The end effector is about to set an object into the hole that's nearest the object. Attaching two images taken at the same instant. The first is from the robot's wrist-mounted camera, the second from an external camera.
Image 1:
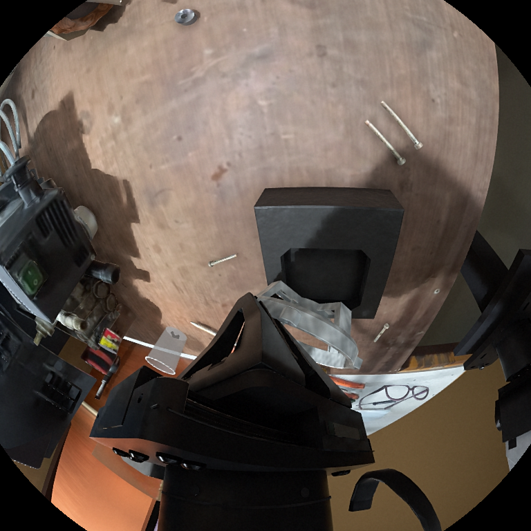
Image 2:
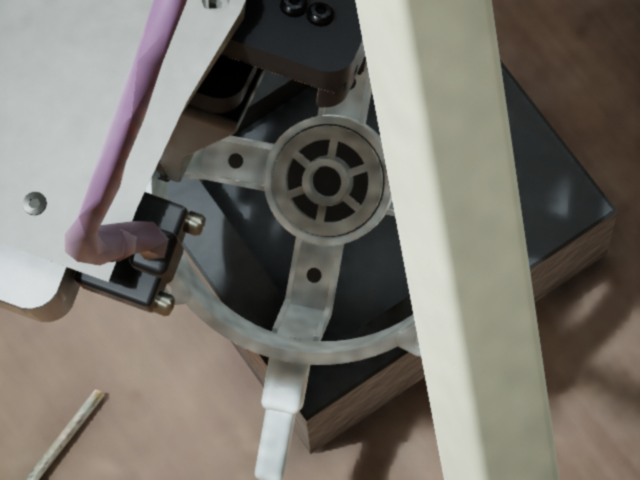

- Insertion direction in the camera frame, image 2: [0.03, 0.32, 0.95]
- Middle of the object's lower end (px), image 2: (332, 178)
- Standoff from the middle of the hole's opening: 2.5 cm
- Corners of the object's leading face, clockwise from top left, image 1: (269, 276), (354, 306), (343, 334), (281, 310)
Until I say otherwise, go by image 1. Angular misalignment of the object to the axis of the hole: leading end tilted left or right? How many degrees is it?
19° right
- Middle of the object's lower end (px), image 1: (310, 309)
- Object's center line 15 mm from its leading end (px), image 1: (302, 326)
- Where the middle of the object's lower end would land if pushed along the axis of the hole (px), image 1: (312, 285)
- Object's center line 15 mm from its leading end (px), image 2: (323, 182)
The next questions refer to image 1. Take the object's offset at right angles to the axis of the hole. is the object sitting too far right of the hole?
no
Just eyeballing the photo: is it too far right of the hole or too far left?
It's too far left.
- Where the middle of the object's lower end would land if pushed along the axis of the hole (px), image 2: (334, 210)
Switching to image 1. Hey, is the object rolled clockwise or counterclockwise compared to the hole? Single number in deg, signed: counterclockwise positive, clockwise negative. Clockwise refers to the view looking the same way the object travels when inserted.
-2
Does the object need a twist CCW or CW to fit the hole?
It needs a 2° twist CCW.
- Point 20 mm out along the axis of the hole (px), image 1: (323, 302)
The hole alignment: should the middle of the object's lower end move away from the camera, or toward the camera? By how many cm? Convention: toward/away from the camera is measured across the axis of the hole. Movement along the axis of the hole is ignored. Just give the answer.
0.3 cm toward
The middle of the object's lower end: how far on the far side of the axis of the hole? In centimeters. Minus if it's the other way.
0.3
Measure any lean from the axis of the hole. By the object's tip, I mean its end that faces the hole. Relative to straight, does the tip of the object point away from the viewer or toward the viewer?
toward
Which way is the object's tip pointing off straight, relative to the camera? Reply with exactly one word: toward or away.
toward
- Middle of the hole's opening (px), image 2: (356, 181)
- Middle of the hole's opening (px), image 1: (324, 283)
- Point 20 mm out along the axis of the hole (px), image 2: (355, 155)
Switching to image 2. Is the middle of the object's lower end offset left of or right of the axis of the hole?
Left
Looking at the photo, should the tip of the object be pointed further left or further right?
It should be pointed further left.
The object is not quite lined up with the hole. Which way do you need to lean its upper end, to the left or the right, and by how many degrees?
To the right, 8°
